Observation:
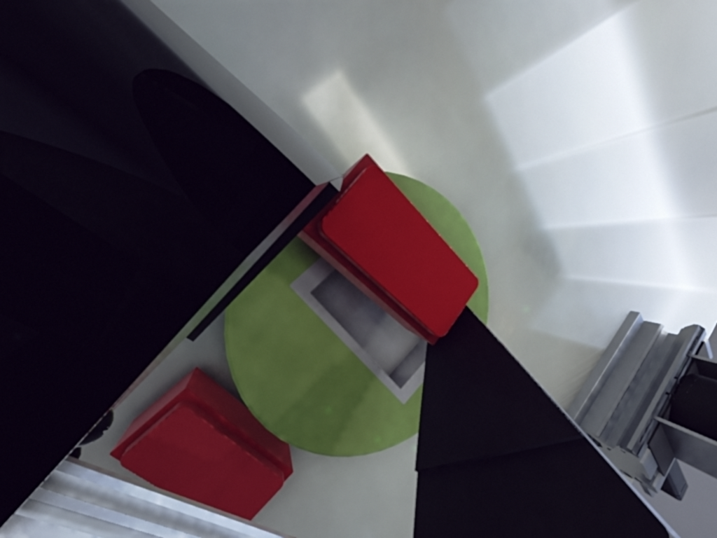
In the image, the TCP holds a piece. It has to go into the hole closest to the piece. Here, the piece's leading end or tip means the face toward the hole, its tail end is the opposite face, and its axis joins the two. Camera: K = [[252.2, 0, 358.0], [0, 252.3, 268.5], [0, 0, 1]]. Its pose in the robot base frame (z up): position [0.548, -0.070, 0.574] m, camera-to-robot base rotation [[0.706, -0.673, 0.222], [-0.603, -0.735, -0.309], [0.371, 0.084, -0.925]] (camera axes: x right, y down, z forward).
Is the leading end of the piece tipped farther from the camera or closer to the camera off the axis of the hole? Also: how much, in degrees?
farther, 1°
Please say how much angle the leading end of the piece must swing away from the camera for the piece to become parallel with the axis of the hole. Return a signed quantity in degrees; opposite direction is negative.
-1
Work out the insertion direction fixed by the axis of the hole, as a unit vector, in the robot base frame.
[0.00, 0.00, -1.00]
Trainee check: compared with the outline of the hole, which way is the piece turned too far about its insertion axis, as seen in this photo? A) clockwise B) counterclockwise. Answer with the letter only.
B
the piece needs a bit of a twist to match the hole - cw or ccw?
cw
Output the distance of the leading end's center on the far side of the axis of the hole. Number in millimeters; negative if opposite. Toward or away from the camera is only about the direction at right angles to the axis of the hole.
-14.6
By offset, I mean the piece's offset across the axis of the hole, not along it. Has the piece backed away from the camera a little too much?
No
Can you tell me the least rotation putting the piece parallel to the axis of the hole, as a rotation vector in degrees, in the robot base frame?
[0, 1, 0]
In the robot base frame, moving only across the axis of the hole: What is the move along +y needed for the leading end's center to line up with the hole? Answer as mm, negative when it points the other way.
-24.8
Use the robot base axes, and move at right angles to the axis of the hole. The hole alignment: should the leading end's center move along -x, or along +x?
-x
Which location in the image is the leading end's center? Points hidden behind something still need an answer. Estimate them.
(379, 255)
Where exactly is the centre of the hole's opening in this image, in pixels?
(384, 318)
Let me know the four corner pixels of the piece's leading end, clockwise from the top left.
(347, 169), (446, 274), (406, 329), (292, 231)
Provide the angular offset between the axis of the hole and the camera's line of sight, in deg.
32°
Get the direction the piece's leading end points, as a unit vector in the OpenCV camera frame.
[-0.36, -0.09, 0.93]
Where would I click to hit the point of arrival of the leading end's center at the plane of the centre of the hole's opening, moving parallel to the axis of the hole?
(374, 255)
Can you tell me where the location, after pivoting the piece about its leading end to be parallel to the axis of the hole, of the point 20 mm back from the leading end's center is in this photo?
(405, 257)
